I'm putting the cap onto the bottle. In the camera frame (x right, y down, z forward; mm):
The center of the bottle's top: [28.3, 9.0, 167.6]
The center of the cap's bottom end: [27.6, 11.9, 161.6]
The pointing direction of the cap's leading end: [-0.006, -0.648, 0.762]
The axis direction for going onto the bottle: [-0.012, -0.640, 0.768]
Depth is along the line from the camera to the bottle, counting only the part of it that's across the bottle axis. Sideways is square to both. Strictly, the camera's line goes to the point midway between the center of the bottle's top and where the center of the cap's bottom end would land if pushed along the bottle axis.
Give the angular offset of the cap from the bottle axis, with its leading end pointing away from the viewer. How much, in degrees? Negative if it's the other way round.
-0.5
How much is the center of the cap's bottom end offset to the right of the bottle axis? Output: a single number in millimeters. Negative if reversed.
0
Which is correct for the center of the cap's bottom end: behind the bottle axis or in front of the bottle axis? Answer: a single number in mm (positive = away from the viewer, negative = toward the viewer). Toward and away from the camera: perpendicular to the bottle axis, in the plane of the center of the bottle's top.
-2
